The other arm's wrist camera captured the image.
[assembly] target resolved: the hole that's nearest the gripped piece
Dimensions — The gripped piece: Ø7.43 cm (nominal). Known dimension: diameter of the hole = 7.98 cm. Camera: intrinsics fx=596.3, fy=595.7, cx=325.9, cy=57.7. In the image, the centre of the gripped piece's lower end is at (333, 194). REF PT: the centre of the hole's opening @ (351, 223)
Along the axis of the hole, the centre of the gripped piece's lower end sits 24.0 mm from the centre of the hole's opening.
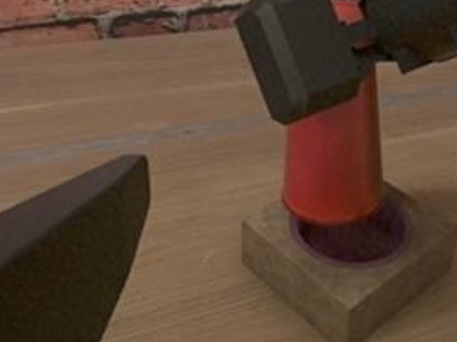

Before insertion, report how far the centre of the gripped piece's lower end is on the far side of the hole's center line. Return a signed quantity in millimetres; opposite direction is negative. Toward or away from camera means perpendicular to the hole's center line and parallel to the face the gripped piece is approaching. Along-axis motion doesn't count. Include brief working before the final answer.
Lower end at (333, 194), hole at (351, 223)
Gap along the axis ≈ 24.0 mm
Pushed straight in, it lands at (331, 220)
Its miss has a component of 0.5 px away from the camera
Scale that way ≈ 0.9 px/mm
Offset = 0.5 / 0.9 = 0.6 mm
=> 0.6
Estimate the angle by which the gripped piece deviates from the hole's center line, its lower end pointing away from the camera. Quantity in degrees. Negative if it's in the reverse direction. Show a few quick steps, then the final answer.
If it were straight, the gripped piece would be seen about 53° from end-on
It's seen about 55° from end-on
Its top leans 55 - 53 = 2° away from the camera, so its lower end points towards the camera
=> -2
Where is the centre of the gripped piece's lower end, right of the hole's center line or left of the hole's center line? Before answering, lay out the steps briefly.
Lower end at (333, 194), hole at (351, 223)
Gap along the axis ≈ 24.0 mm
Pushed straight in, it lands at (331, 220)
Its miss has a component of 20.2 px left
Scale that way ≈ 1.36 px/mm
Offset = 20.2 / 1.36 = 14.9 mm
=> left
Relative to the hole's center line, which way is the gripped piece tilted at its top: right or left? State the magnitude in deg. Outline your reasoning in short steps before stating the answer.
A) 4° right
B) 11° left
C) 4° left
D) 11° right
Lower end at (333, 194)
50 mm back along its center line: (332, 132)
If it were straight, that would be at (337, 134)
The difference has a component of 5.2 px left
At about 1.46 px/mm, that's 5.2 / 1.46 = 3.6 mm
Its top leans asin(3.6 / 50) = 4° that way, so its lower end points right
=> C
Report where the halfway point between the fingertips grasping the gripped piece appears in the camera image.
(318, 65)
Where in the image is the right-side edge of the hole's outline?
(405, 228)
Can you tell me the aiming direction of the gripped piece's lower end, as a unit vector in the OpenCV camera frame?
[0.01, 0.93, 0.37]
